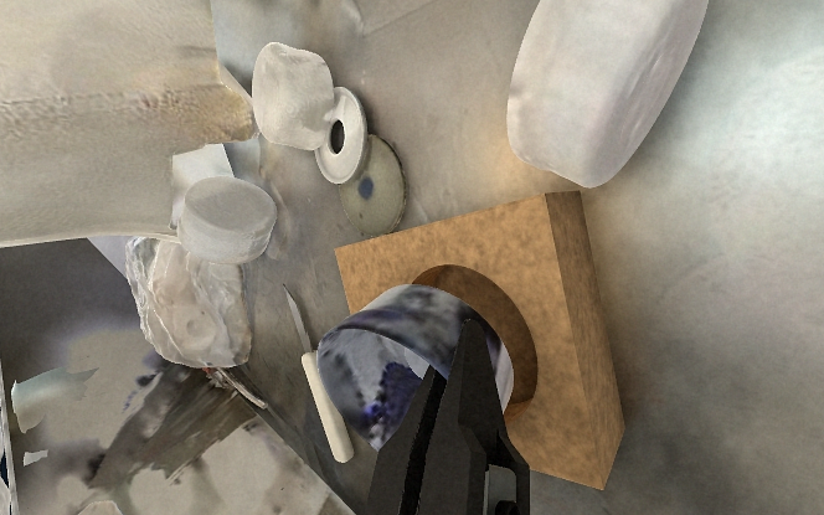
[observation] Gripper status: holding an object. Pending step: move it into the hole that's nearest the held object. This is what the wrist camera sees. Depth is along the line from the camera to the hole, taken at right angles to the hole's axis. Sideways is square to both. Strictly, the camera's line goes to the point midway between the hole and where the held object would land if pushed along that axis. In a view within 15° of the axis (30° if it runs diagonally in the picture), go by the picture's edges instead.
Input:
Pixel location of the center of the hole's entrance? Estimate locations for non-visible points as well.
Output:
x=459, y=347
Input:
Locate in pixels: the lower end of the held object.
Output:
x=439, y=350
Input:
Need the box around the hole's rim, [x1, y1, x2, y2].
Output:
[401, 264, 538, 427]
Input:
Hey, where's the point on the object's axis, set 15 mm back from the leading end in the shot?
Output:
x=417, y=379
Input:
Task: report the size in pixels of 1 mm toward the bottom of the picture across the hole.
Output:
2.6
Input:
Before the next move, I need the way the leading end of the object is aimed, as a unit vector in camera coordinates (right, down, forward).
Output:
[0.43, -0.43, 0.79]
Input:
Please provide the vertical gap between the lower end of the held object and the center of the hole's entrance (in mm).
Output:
9.2
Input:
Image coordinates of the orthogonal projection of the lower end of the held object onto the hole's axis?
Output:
x=444, y=357
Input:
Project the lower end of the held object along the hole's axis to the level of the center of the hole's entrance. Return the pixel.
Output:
x=455, y=340
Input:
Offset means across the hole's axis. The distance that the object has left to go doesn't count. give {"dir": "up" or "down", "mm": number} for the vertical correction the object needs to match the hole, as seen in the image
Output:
{"dir": "down", "mm": 3.0}
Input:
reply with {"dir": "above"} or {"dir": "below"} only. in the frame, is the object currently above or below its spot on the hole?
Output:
{"dir": "above"}
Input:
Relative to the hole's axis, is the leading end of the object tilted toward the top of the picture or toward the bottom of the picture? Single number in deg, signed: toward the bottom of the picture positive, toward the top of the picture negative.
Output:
-16
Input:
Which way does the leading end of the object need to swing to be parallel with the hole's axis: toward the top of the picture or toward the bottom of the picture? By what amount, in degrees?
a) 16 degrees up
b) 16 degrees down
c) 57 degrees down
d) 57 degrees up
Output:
b
